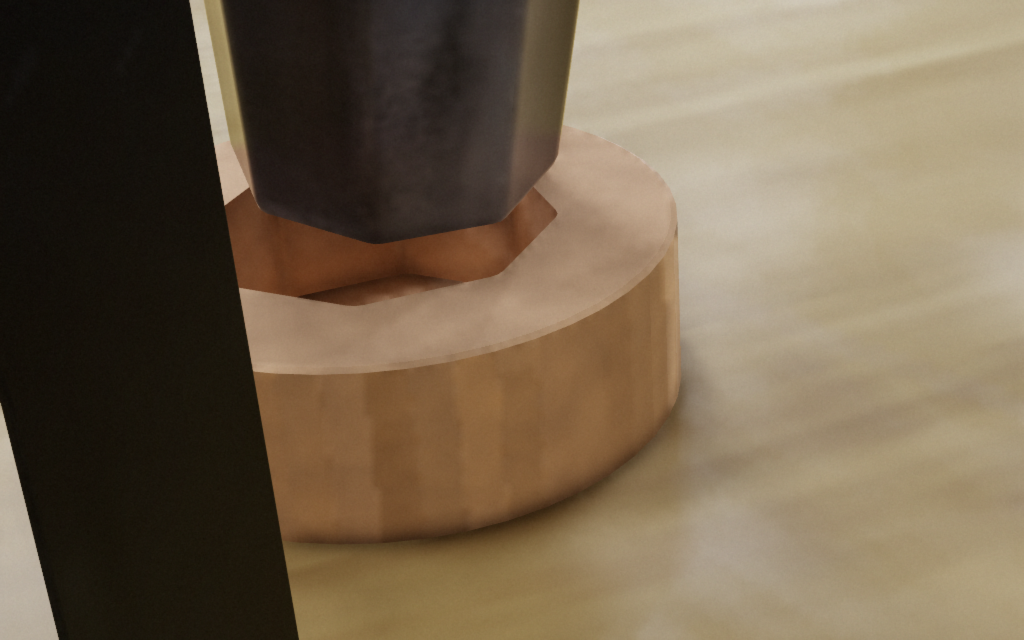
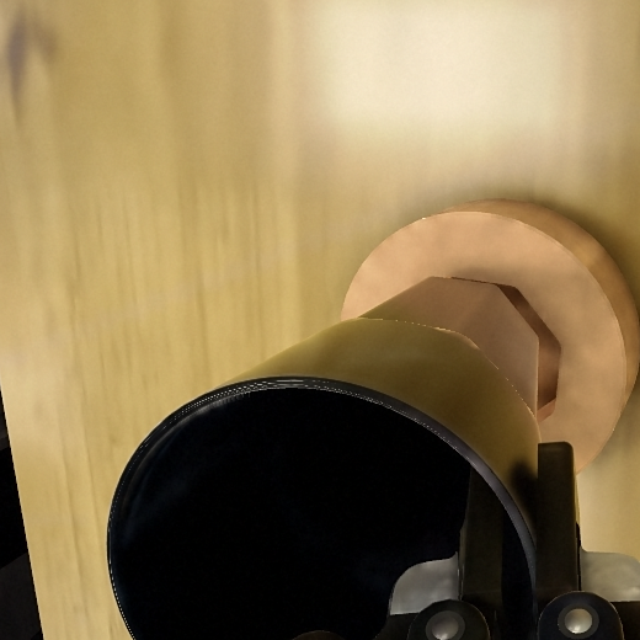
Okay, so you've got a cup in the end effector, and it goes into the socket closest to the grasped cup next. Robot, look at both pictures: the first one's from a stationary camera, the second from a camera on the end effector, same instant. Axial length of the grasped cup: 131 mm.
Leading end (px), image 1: (394, 156)
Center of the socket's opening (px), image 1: (375, 220)
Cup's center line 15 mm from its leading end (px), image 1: (391, 75)
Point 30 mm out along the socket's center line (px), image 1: (356, 46)
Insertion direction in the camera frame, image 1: [0.06, 0.88, 0.47]
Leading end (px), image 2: (456, 356)
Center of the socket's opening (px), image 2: (474, 364)
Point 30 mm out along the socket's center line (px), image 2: (441, 396)
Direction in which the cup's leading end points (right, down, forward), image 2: [0.14, -0.32, 0.94]
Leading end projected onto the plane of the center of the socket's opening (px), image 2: (466, 347)
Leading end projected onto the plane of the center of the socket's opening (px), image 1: (399, 207)
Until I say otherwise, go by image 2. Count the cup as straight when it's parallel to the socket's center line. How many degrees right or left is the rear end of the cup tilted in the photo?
9.5° right.
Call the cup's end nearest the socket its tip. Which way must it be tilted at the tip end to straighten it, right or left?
right
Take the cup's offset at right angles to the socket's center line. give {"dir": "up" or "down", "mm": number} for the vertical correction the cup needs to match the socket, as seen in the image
{"dir": "down", "mm": 5.3}
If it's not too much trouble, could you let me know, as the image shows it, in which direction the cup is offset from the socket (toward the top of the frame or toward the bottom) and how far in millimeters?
Toward the top of the frame, 5.3 mm
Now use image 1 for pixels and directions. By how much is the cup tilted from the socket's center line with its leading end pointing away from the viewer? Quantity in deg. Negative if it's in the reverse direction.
8.9
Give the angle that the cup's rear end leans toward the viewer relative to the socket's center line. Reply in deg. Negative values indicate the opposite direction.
8.9
